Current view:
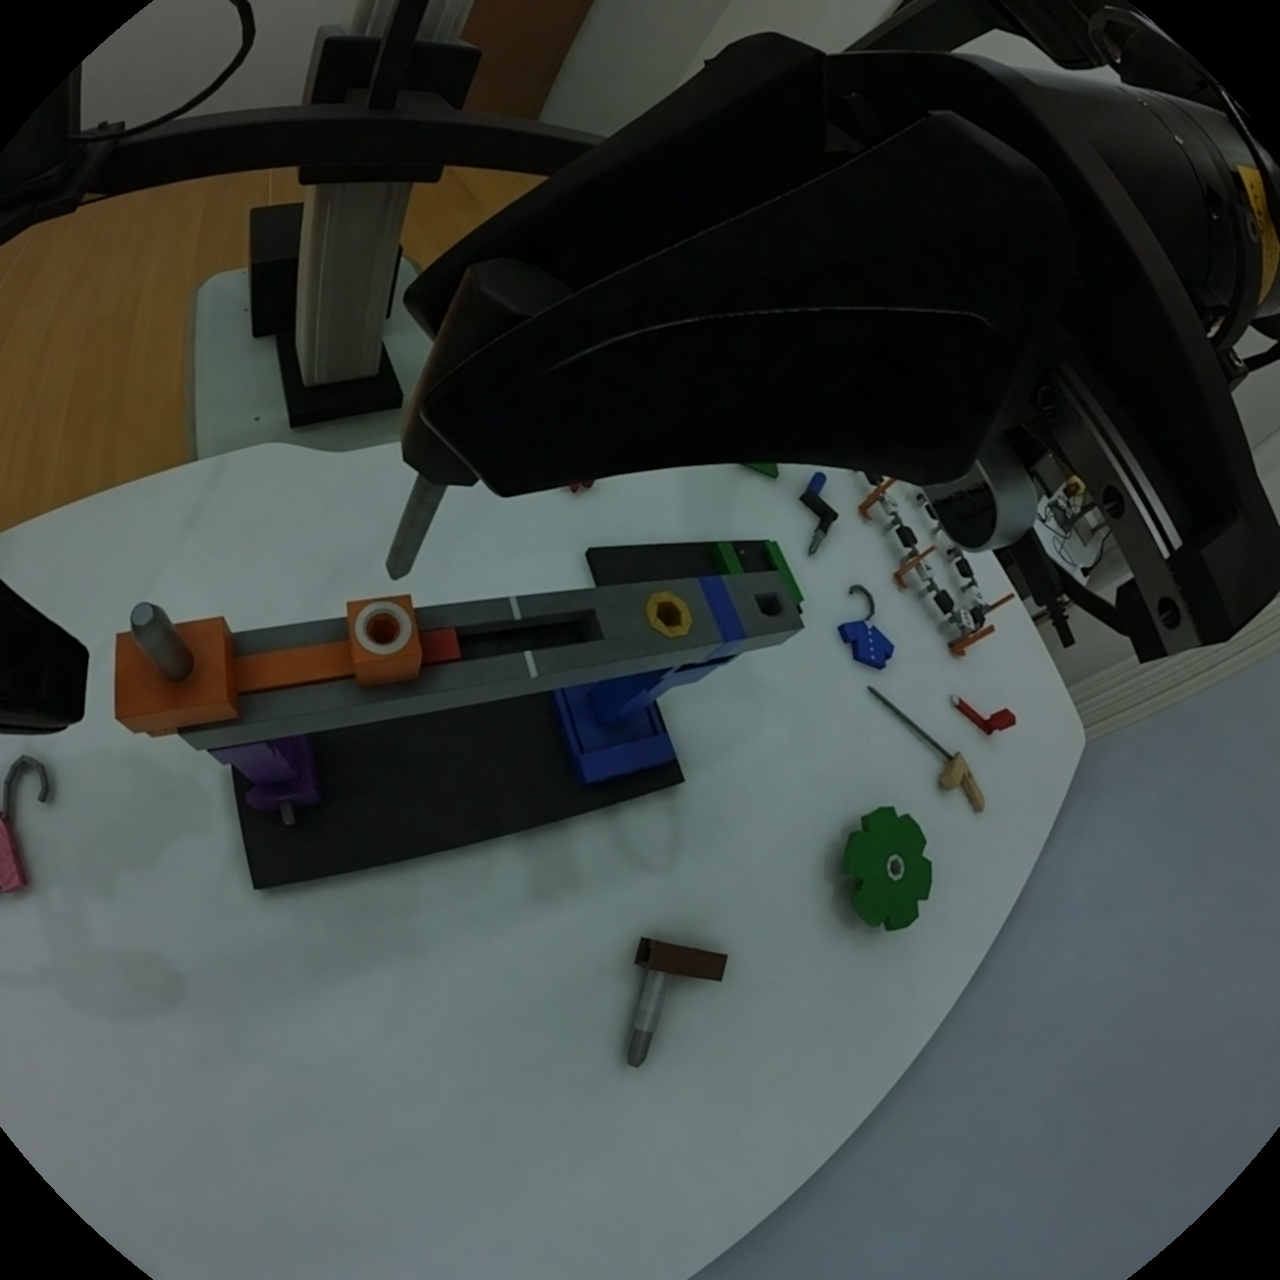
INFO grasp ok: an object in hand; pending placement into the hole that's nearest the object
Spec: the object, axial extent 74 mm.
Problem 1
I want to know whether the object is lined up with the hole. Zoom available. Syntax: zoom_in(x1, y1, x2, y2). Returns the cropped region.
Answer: zoom_in(290, 470, 530, 710)
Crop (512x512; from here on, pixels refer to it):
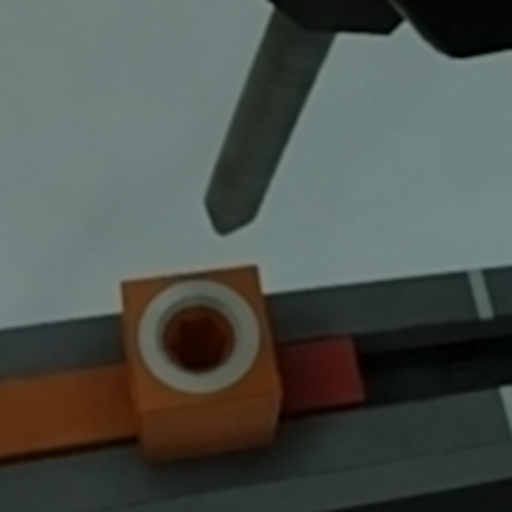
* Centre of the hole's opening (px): (199, 335)
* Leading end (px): (222, 229)
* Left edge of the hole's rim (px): (158, 333)
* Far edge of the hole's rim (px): (201, 298)
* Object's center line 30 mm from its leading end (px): (295, 44)
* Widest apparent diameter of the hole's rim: 80 px
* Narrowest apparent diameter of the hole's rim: 74 px
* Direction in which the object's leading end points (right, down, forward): [-0.54, 0.43, 0.72]
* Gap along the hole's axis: 24.6 mm
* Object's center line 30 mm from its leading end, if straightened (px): (242, 44)
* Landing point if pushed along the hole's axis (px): (214, 333)

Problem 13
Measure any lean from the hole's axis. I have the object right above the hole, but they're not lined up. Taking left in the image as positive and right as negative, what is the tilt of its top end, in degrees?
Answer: -8.7°

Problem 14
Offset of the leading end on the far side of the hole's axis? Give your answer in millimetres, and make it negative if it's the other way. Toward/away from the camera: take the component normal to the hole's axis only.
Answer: 0.3

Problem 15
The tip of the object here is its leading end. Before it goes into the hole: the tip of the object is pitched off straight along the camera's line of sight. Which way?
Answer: Toward the lens

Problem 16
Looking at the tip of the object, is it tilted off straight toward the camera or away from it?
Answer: Toward
